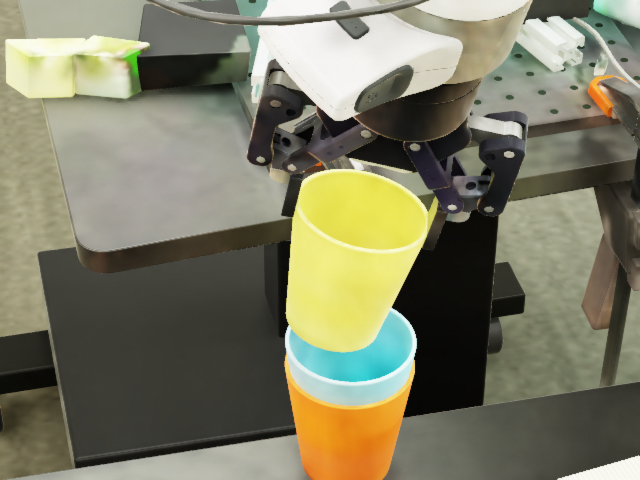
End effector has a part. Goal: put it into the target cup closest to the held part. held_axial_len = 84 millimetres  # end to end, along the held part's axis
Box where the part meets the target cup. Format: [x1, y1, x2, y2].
[240, 180, 490, 430]
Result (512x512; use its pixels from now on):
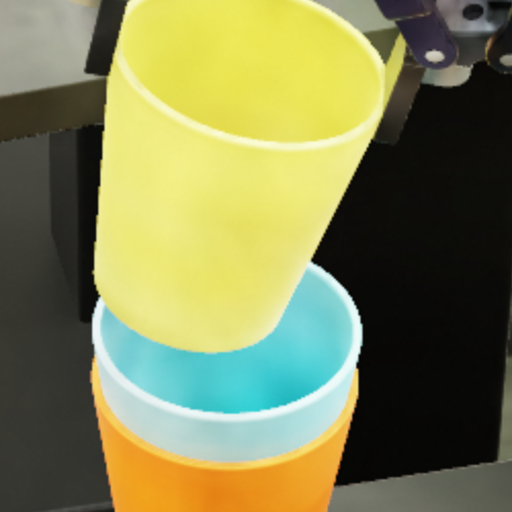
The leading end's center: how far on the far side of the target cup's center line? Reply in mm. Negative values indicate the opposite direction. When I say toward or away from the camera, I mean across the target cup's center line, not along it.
-2.2
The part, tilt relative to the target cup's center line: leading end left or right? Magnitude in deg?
11° left
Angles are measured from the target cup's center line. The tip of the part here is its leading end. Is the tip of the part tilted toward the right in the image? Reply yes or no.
no
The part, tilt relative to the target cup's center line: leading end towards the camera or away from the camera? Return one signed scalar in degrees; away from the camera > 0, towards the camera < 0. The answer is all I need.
-3
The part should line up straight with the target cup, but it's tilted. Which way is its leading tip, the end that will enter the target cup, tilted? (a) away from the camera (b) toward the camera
b
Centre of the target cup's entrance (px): [226, 326]
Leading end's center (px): [187, 292]
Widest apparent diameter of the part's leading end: 192 px
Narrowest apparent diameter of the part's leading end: 116 px
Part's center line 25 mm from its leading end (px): [205, 225]
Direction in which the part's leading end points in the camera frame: [-0.21, 0.79, 0.57]
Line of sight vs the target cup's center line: 49°
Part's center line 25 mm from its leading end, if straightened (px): [189, 225]
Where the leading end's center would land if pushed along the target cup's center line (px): [186, 330]
